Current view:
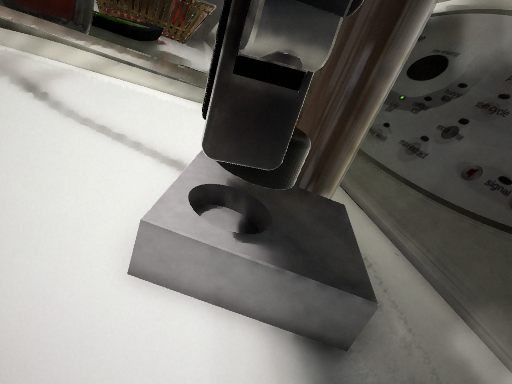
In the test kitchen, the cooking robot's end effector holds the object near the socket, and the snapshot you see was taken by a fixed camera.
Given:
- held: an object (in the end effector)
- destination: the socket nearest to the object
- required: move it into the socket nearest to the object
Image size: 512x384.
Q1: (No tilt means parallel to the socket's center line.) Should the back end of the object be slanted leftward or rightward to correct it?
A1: It should be slanted leftward.
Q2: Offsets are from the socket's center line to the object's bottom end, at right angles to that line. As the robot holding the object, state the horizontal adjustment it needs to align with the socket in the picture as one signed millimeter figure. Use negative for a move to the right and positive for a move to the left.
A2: +2.0 mm
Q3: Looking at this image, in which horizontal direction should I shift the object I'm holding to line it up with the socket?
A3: To the left.
